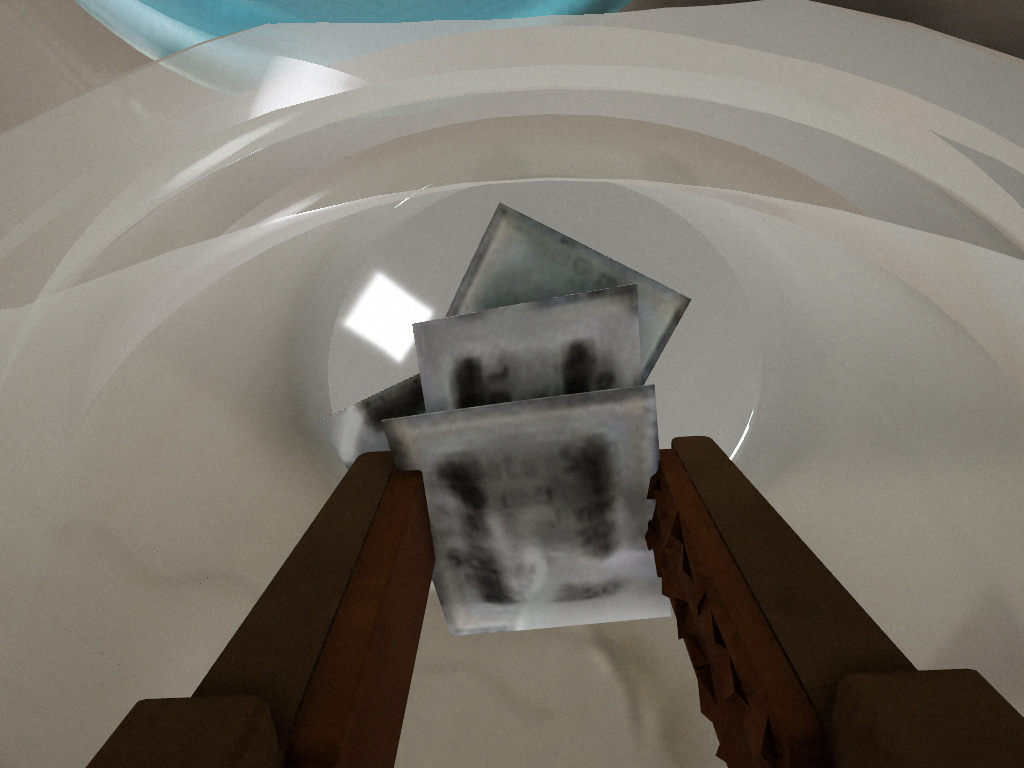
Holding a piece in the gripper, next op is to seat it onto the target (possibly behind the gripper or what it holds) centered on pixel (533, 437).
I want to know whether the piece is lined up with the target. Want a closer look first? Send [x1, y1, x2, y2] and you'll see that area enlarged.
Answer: [370, 340, 730, 700]
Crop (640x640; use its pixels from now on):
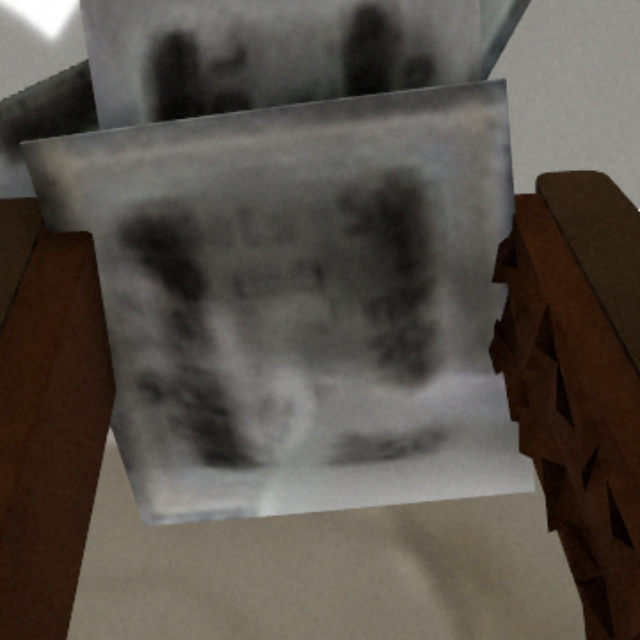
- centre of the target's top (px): [290, 172]
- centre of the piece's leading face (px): [299, 312]
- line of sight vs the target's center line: 23°
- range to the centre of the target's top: 7.2 cm
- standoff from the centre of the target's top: 0.67 cm
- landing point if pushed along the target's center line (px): [298, 260]
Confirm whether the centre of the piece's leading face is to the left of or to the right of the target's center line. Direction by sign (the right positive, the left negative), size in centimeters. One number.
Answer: 0.03
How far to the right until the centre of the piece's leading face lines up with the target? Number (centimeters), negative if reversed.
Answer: -0.03
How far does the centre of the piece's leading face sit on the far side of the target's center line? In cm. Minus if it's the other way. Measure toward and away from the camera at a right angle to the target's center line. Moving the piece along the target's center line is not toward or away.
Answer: 0.65
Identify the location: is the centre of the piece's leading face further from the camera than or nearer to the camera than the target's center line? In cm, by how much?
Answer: further, 0.65 cm
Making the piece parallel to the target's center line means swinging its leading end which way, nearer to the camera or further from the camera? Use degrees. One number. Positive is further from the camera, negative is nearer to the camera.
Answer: 8
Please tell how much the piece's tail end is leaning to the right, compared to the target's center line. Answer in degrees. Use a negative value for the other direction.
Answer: 1
